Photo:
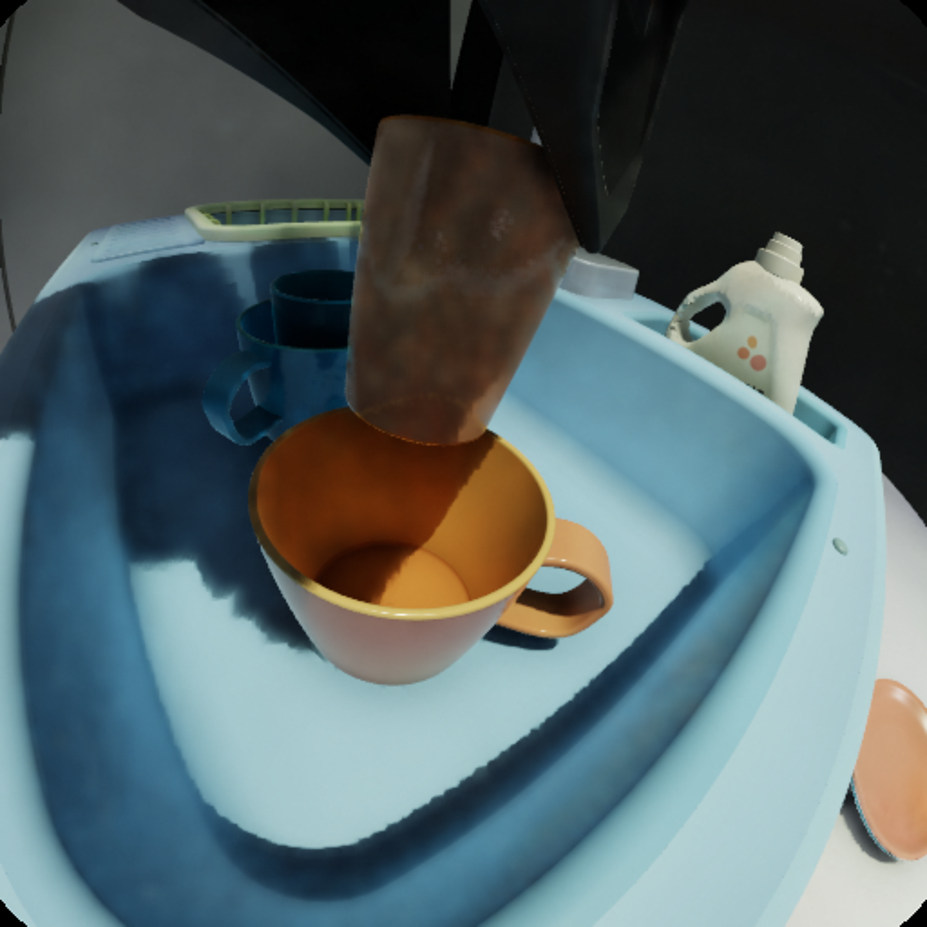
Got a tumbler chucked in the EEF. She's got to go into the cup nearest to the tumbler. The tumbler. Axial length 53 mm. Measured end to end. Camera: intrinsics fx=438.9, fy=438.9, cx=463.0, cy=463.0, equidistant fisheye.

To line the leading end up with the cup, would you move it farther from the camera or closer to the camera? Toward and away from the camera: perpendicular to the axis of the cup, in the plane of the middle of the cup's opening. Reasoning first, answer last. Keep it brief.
Leading end at (416, 407), cup at (405, 482)
Gap along the axis ≈ 7.0 mm
Pushed straight in, it lands at (412, 435)
Its miss has a component of 47.9 px farther from the camera
Scale that way ≈ 3.0 px/mm
Offset = 47.9 / 3.0 = 16.0 mm
So: closer

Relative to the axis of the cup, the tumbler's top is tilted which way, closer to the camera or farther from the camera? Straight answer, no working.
farther

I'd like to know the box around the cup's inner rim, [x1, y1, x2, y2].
[257, 406, 546, 607]

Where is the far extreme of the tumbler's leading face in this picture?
(420, 379)

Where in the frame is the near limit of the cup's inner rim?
(390, 606)

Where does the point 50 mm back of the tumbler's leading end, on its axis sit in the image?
(489, 164)

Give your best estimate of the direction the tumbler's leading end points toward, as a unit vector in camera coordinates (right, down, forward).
[-0.29, 0.81, 0.51]

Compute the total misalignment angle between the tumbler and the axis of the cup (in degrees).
8°
